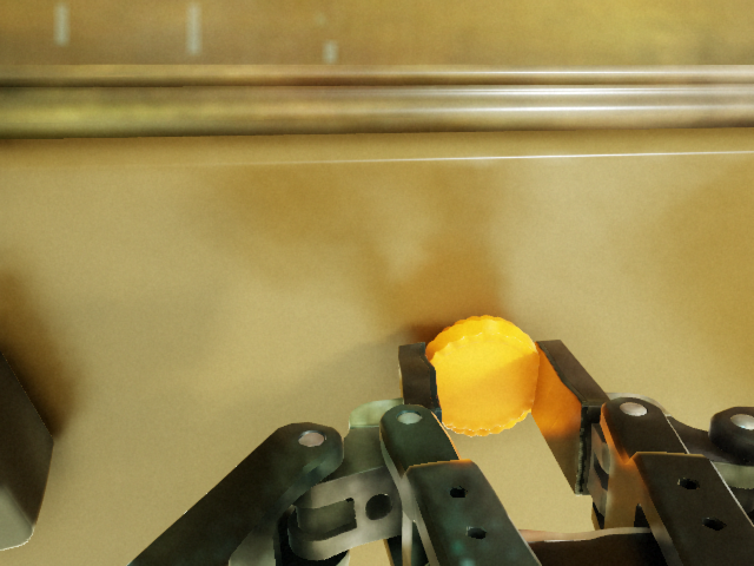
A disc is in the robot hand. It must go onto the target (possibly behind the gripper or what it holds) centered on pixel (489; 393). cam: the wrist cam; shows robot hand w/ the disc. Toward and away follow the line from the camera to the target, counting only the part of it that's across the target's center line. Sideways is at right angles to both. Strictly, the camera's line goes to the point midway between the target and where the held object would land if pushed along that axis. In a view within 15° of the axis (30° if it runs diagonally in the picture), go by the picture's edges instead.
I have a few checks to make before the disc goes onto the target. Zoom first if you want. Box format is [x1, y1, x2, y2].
[290, 230, 590, 530]
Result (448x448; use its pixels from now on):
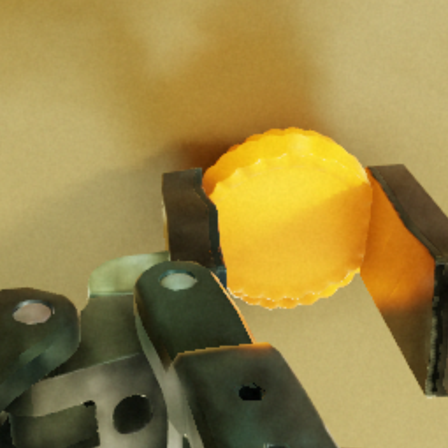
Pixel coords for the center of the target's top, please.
(297, 243)
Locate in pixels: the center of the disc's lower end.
(280, 207)
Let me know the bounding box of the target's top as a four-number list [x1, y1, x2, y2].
[213, 172, 380, 309]
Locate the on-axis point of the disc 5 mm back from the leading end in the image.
(285, 225)
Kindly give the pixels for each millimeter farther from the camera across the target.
4.1
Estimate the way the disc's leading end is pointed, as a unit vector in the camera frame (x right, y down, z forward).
[-0.03, -0.51, 0.86]
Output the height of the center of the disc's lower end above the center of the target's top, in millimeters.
3
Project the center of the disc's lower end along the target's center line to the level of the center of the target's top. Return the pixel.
(276, 198)
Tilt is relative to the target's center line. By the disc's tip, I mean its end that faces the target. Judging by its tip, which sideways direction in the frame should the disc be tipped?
Left
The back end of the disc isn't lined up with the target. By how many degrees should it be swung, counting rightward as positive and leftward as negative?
+7°
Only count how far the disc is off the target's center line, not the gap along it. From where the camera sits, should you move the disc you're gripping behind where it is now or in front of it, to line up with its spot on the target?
Behind
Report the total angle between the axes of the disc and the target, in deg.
7
